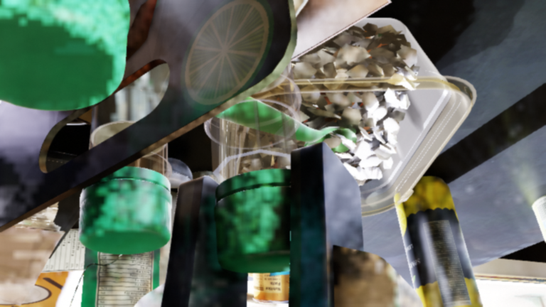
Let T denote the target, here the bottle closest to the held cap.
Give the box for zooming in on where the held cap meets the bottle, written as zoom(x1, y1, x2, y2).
zoom(140, 87, 360, 307)
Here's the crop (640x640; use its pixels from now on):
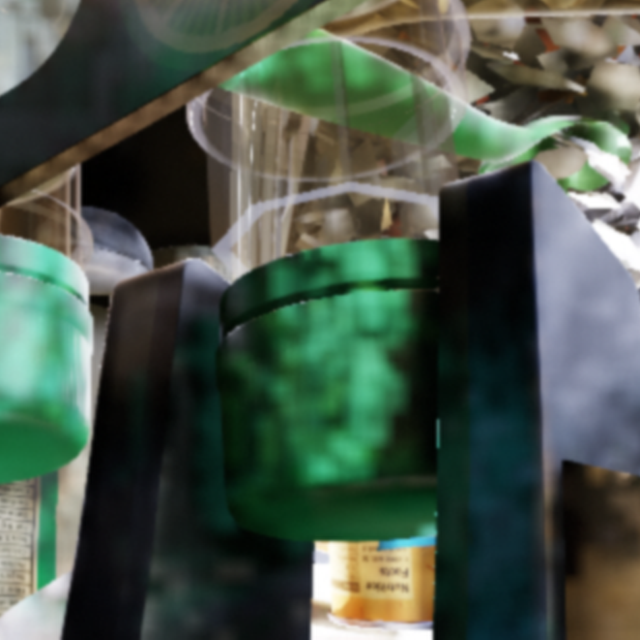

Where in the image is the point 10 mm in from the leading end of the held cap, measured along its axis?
x=384, y=415

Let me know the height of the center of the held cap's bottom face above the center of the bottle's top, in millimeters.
4

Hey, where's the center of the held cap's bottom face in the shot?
x=374, y=296

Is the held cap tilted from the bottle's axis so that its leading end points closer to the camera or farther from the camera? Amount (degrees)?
5 deg closer

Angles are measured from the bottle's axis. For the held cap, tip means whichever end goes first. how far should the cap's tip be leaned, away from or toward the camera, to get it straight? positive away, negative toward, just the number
+5°

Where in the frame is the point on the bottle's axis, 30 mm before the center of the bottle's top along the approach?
x=373, y=616

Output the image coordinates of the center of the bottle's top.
x=339, y=245

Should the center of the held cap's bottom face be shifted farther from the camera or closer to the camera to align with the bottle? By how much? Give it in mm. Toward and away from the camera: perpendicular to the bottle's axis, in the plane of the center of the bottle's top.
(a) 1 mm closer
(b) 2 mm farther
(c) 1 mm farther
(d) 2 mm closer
d

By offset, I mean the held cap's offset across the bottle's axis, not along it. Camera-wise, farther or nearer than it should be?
Farther

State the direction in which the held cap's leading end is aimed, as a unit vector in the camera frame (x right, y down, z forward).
[-0.08, -0.91, 0.40]

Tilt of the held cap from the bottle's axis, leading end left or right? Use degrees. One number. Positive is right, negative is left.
+1

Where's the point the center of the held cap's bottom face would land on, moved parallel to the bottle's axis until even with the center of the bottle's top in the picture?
x=370, y=252

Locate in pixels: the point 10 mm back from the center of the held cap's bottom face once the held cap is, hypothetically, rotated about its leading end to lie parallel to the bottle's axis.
x=386, y=412

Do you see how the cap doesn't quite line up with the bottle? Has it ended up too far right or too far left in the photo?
It's ended up too far right.

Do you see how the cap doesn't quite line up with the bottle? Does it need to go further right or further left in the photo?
It needs to go further left.
